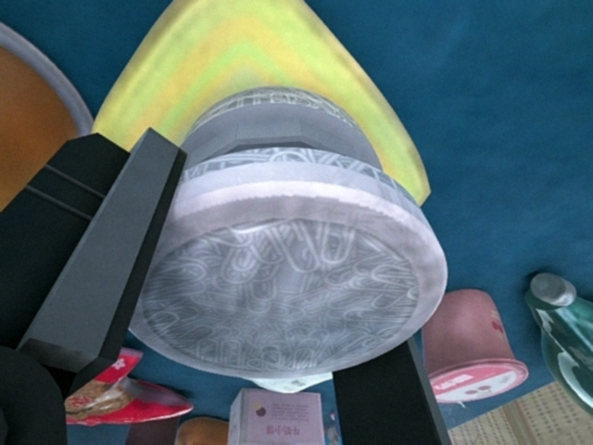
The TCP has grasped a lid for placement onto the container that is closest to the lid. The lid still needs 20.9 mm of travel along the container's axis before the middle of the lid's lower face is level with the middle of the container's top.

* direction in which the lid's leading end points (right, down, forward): [-0.06, -0.68, 0.73]
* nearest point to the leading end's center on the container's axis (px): (279, 291)
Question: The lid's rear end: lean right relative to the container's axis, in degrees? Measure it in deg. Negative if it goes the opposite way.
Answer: 1
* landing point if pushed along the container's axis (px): (281, 210)
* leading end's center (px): (282, 275)
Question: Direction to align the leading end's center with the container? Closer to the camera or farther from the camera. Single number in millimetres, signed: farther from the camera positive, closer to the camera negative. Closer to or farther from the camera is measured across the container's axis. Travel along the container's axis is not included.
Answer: 6
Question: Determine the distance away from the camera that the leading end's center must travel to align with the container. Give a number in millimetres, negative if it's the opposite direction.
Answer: 6
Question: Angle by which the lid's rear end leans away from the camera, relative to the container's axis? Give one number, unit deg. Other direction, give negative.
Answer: -1
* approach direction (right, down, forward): [-0.05, -0.70, 0.72]
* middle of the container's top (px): (278, 226)
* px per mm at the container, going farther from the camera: 2.6
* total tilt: 1°
